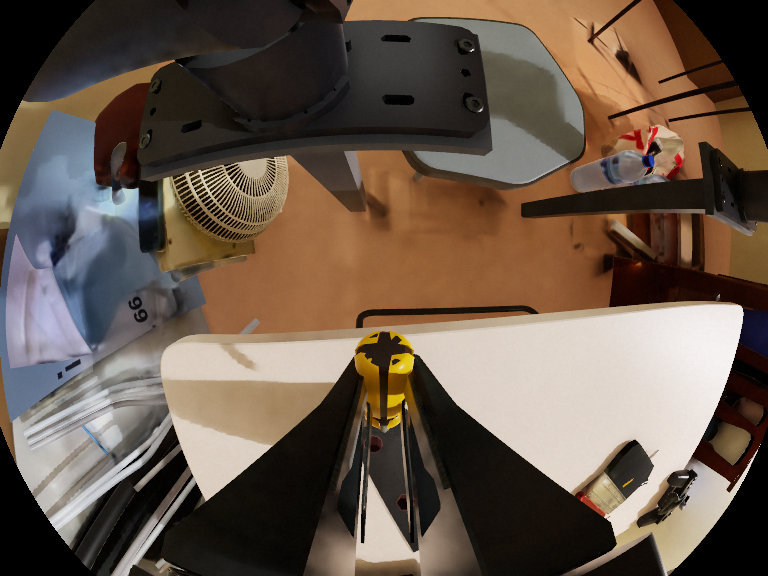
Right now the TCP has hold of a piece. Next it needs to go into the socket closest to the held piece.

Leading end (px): (384, 429)
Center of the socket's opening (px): (373, 444)
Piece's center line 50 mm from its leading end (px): (383, 384)
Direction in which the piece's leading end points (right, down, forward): [0.00, 0.73, 0.68]
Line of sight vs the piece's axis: 18.3°
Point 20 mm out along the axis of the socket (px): (371, 431)
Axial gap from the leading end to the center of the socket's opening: 7 mm
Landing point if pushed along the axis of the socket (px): (384, 434)

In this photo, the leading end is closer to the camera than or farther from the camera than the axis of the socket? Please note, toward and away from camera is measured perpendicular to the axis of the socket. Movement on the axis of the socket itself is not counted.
Farther

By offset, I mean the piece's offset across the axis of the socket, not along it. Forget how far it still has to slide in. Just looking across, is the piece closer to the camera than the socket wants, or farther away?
farther away

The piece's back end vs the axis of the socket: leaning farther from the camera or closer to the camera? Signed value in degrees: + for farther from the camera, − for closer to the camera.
-1.9

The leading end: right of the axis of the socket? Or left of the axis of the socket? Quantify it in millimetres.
Right, 6 mm

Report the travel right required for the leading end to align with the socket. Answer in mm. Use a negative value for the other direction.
-6
